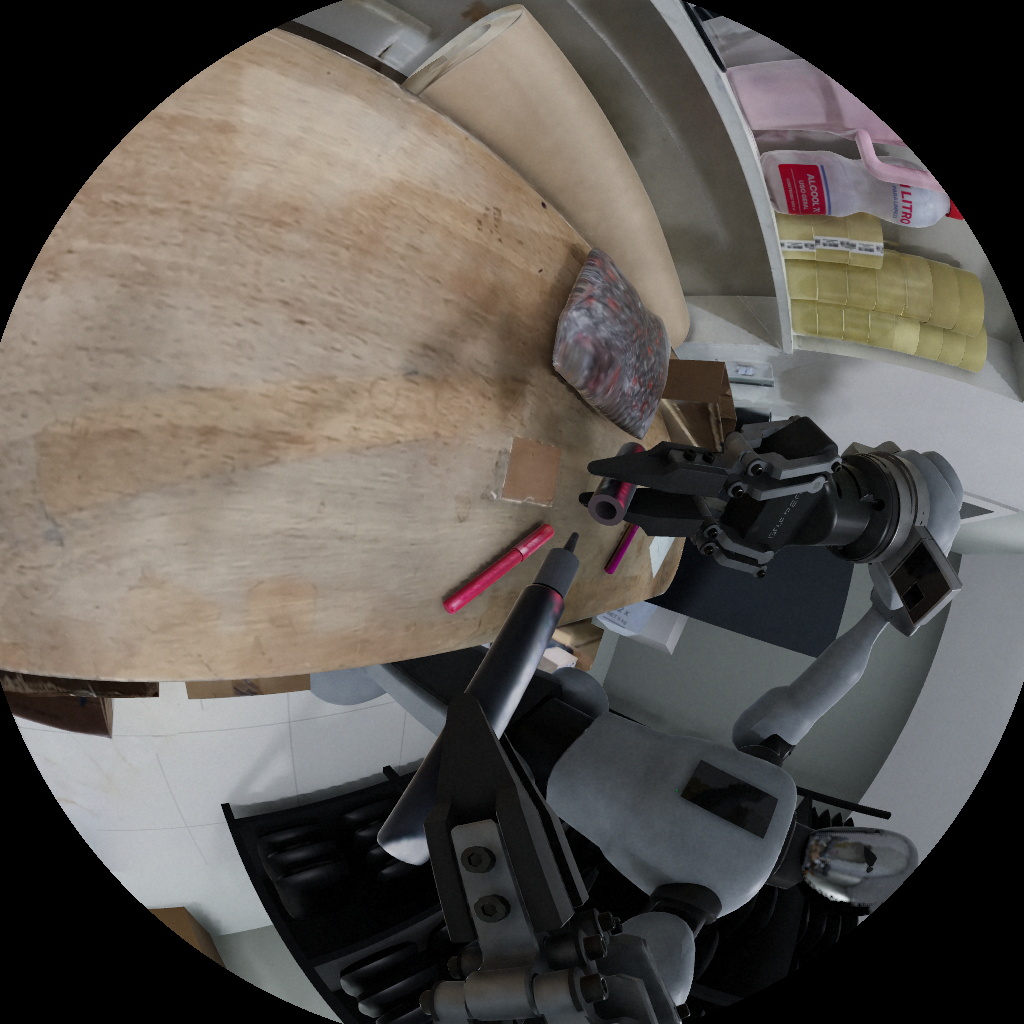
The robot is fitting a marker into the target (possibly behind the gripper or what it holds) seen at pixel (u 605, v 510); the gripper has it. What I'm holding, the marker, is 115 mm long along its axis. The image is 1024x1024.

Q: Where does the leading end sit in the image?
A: (575, 534)
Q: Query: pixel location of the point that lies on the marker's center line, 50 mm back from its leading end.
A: (514, 655)
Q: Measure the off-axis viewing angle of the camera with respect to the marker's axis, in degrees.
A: 50°
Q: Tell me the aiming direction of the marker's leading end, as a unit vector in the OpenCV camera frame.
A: [0.44, -0.65, 0.62]
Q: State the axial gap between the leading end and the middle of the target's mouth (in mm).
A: 20.5 mm
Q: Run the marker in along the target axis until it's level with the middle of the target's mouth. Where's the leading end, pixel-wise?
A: (594, 502)
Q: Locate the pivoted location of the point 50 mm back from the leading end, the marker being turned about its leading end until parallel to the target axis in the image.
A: (507, 646)
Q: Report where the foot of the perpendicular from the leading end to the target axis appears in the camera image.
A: (588, 543)
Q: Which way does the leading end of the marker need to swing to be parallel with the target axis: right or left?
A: right
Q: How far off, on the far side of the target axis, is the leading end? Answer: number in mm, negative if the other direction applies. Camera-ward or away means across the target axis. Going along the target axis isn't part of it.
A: -1.0
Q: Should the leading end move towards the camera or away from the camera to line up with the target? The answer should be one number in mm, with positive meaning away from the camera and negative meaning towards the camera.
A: 1.0
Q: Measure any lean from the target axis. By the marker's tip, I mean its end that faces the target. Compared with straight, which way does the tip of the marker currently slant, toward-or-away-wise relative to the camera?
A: Toward the camera
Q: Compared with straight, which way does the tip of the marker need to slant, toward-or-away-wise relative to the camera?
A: Away from the camera
